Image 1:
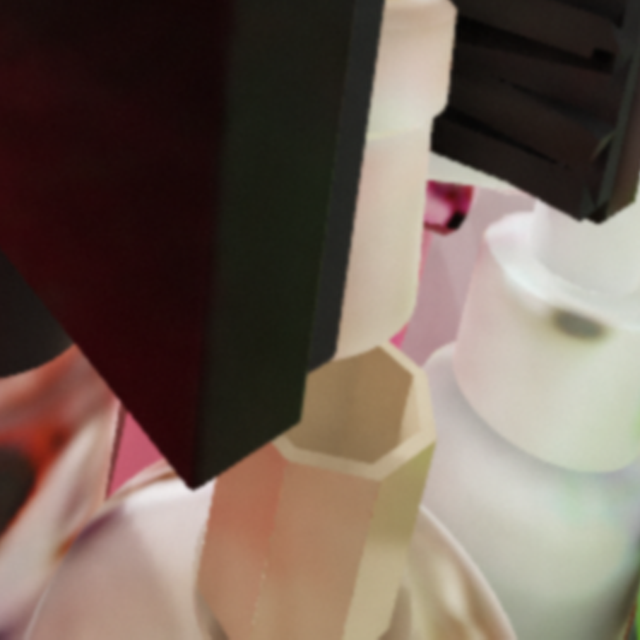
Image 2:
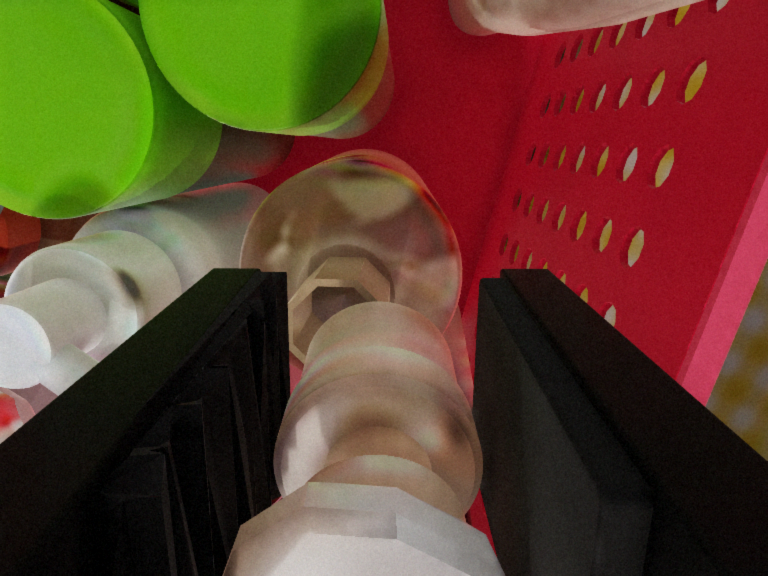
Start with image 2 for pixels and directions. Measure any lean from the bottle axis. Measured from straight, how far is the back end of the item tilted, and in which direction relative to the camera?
4°, away from the camera
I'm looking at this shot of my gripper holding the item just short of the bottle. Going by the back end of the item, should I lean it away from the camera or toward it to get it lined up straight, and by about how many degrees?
Toward the camera, 4°
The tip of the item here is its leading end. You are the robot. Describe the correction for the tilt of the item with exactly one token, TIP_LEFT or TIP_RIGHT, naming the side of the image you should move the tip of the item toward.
TIP_RIGHT
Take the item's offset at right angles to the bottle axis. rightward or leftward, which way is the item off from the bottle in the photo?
rightward
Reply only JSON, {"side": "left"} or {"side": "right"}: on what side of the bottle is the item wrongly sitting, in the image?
{"side": "right"}
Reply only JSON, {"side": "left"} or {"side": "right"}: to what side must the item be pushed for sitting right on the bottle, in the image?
{"side": "left"}
